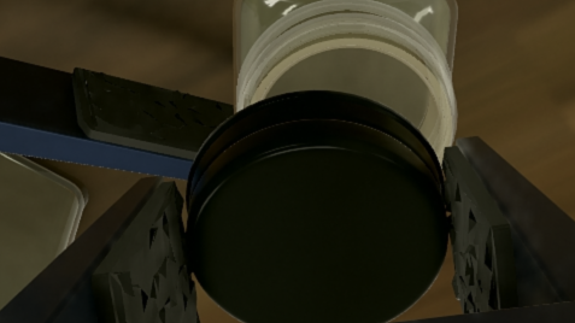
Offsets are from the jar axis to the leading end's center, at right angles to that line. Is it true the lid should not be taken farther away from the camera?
Yes
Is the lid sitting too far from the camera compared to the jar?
Yes
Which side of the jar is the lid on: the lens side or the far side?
the far side
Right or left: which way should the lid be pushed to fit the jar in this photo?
It should be pushed to the right.
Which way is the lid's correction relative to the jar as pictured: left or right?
Right
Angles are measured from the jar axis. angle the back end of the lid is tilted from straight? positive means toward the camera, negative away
-6°
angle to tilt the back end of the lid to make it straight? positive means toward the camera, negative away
+6°
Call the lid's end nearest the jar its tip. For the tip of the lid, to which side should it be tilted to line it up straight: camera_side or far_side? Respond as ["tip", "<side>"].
["tip", "far_side"]
